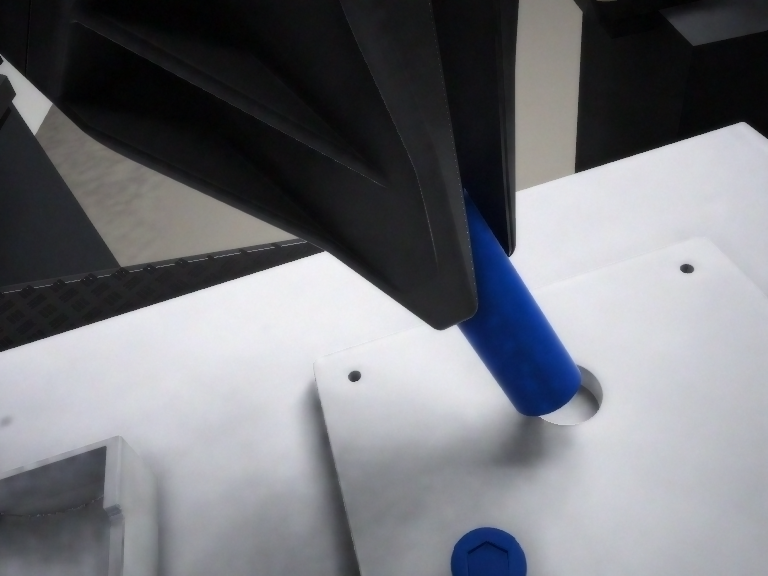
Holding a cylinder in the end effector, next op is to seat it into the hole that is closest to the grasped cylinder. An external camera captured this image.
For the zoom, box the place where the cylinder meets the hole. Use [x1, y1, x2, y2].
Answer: [420, 240, 670, 490]
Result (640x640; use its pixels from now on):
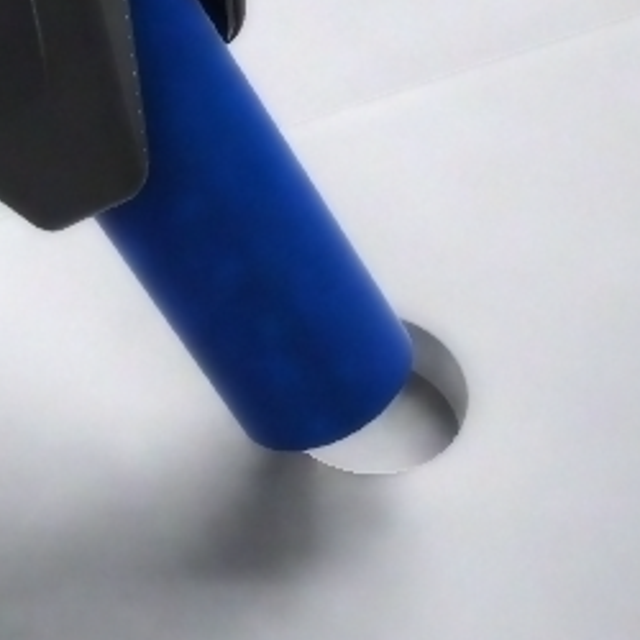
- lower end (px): (326, 383)
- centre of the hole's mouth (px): (367, 389)
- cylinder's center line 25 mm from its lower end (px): (178, 162)
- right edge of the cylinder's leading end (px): (415, 356)
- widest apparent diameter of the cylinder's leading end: 191 px
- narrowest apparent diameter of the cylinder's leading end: 117 px
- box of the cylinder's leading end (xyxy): [241, 315, 415, 455]
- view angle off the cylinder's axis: 53.3°
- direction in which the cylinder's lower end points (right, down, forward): [0.55, 0.75, 0.36]
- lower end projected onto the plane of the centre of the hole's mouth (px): (325, 443)
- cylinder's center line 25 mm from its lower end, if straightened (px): (329, 188)
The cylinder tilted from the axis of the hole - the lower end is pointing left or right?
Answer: right
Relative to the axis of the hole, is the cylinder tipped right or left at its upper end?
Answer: left
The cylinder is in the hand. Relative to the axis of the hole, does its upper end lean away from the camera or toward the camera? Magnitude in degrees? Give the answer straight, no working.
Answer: away, 13.0°
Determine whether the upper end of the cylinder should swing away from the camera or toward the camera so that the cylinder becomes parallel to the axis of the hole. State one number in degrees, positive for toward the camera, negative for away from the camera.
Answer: 13.0
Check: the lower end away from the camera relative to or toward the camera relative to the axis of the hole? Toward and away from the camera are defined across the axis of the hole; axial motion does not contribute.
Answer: toward
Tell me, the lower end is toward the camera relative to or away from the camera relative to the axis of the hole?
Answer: toward
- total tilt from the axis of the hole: 30.2°
